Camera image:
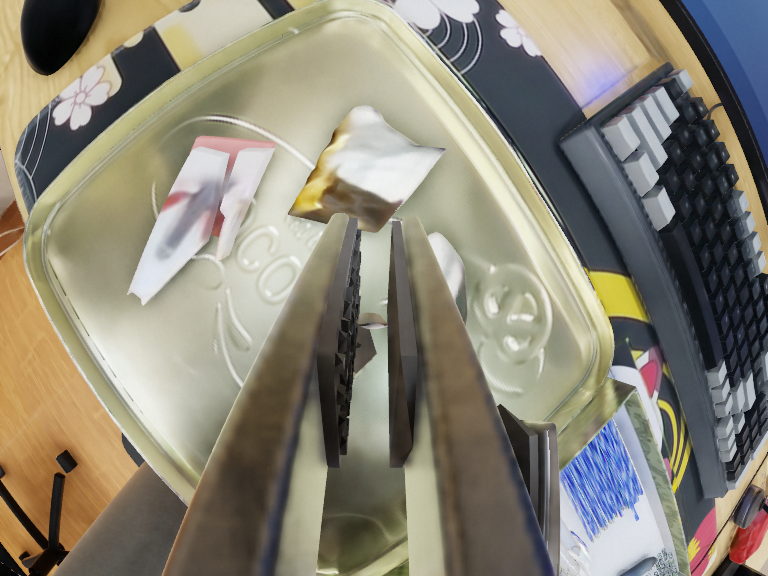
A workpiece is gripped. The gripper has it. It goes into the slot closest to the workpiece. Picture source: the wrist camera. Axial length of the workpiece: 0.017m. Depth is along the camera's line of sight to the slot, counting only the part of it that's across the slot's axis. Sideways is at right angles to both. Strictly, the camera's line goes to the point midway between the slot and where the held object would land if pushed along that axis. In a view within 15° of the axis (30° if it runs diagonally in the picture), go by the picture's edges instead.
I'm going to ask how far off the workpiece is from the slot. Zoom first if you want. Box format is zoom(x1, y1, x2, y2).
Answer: zoom(290, 230, 420, 360)
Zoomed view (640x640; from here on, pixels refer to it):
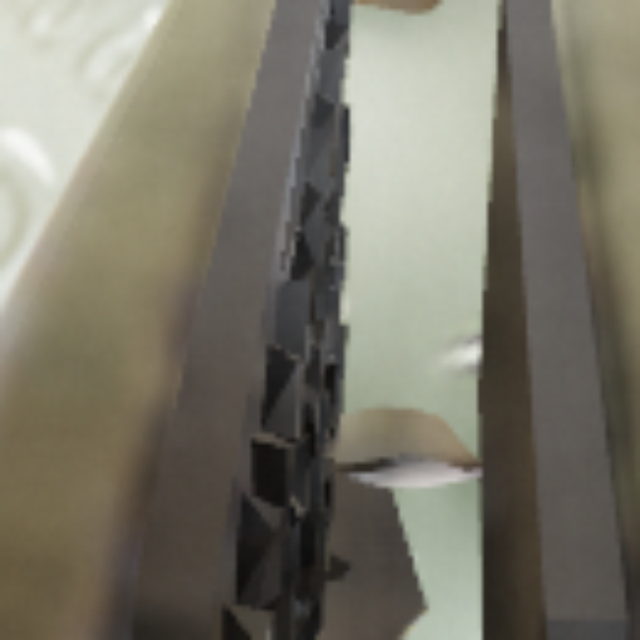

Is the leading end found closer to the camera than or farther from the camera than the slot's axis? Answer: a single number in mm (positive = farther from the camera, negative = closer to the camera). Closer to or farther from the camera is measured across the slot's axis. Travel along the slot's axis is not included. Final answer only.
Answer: 4

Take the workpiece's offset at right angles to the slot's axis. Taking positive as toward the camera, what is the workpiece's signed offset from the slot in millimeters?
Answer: -4 mm

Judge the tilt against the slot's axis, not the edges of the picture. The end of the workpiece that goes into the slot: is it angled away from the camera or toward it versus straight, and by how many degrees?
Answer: Away from the camera, 28°
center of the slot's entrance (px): [288, 566]
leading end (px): [375, 423]
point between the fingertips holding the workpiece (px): [414, 171]
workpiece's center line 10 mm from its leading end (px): [398, 451]
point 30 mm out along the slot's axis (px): [390, 387]
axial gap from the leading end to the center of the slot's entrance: 17 mm
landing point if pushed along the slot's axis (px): [321, 516]
